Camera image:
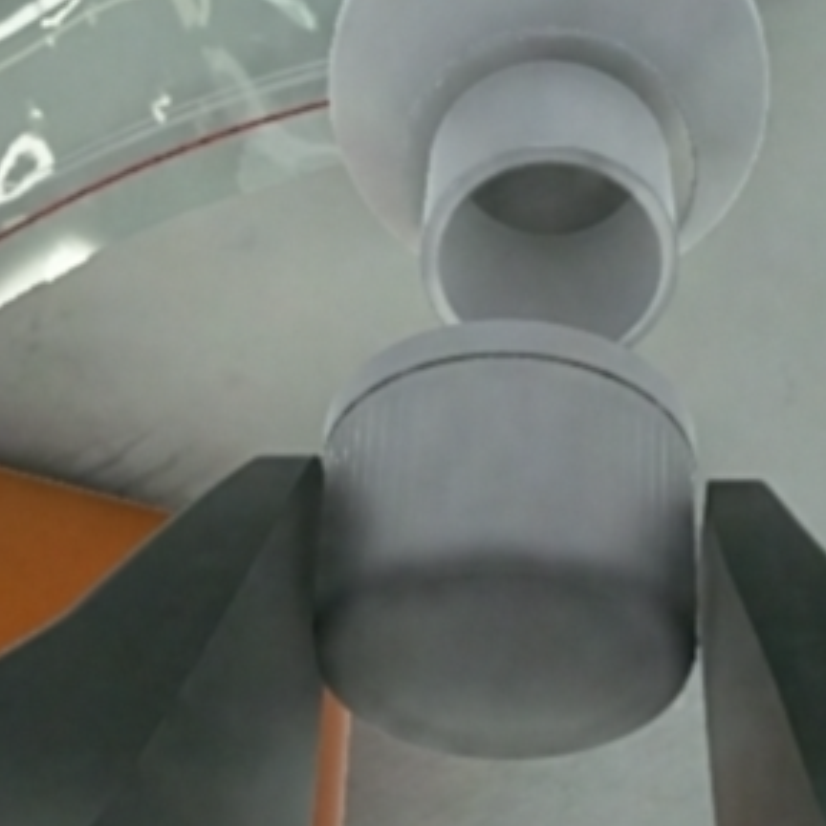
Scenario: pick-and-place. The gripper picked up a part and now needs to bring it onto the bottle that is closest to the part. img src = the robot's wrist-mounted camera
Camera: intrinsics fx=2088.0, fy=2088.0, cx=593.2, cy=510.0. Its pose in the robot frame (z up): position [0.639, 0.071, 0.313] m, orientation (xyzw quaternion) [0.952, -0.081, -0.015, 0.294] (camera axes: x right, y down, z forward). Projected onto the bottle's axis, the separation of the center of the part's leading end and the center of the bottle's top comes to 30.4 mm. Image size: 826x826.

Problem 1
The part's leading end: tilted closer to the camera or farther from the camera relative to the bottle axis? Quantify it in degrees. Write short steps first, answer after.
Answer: Leading end at (510, 446)
20 mm back along its center line: (503, 663)
If it were straight, that would be at (506, 603)
The difference has a component of 67.5 px farther from the camera
At about 11.47 px/mm, that's 67.5 / 11.47 = 5.9 mm
Its back end leans asin(5.9 / 20) = 17° that way, so its leading end points closer to the camera
Answer: closer, 17°
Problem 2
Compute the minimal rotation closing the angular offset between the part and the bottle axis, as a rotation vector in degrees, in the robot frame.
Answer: [-17, 4, 0]
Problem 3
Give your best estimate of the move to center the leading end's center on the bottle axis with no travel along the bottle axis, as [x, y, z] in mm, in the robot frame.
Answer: [2.9, -0.9, 0.0]
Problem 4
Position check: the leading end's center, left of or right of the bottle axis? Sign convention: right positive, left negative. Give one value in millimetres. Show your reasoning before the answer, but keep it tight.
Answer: Leading end at (510, 446), bottle at (549, 264)
Gap along the axis ≈ 30.4 mm
Pushed straight on, it lands at (515, 260)
Its miss has a component of 34.4 px left
Scale that way ≈ 11.34 px/mm
Offset = 34.4 / 11.34 = 3.0 mm
Answer: -3.0
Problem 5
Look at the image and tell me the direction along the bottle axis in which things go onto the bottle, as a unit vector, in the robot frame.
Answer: [0.00, 0.00, -1.00]
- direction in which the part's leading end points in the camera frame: [0.00, -0.78, 0.62]
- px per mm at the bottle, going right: 11.3
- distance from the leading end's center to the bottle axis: 3.0 mm
